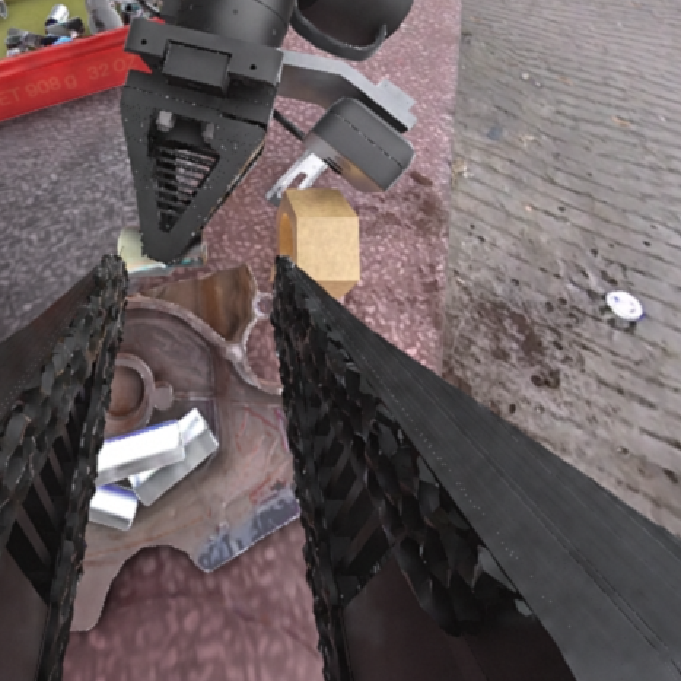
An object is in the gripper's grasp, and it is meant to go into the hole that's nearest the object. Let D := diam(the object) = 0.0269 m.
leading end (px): (204,248)
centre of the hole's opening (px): (285,243)
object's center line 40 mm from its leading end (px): (131,250)
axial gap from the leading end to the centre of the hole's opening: 42.5 mm
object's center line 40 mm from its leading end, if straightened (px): (127,248)
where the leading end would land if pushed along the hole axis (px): (285,247)
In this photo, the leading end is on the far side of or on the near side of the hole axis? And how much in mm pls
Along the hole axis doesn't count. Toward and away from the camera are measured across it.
Unclear from this view: probably between 11.0 mm to the near side and 4.0 mm to the far side. A closer look or another angle would help.
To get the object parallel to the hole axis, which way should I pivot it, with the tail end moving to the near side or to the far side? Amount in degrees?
near side, 9.1 degrees
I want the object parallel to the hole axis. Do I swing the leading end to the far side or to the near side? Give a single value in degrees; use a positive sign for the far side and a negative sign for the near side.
9.1
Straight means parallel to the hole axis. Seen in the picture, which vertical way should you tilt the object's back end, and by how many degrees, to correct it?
Up, 1.9°
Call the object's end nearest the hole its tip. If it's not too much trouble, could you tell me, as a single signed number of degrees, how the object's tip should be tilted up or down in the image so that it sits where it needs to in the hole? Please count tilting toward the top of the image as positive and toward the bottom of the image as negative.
-1.9°
